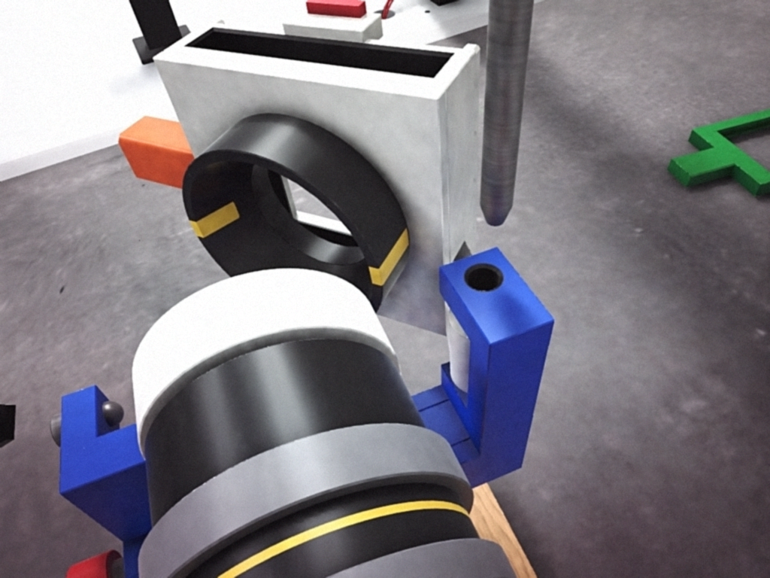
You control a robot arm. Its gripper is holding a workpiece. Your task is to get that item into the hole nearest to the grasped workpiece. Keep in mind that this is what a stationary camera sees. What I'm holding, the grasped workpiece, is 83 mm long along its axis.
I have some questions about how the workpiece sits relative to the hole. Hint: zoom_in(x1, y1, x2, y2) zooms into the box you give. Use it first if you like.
zoom_in(340, 90, 570, 320)
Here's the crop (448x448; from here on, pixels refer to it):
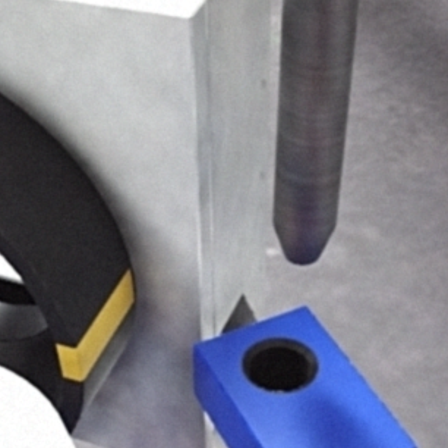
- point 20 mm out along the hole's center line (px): (288, 239)
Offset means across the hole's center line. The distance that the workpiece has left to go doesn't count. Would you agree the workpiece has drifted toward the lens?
No
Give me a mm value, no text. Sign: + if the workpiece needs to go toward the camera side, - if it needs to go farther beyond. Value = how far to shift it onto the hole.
4
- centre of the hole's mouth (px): (279, 365)
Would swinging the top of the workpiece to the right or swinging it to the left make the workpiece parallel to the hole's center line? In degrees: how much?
0 degrees
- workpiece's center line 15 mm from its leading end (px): (310, 145)
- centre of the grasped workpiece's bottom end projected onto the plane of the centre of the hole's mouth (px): (294, 343)
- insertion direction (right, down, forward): [0.09, 0.66, 0.75]
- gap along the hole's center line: 15 mm
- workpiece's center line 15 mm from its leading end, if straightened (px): (311, 145)
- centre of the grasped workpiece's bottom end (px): (302, 254)
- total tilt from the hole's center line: 0 degrees
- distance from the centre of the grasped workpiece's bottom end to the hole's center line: 4 mm
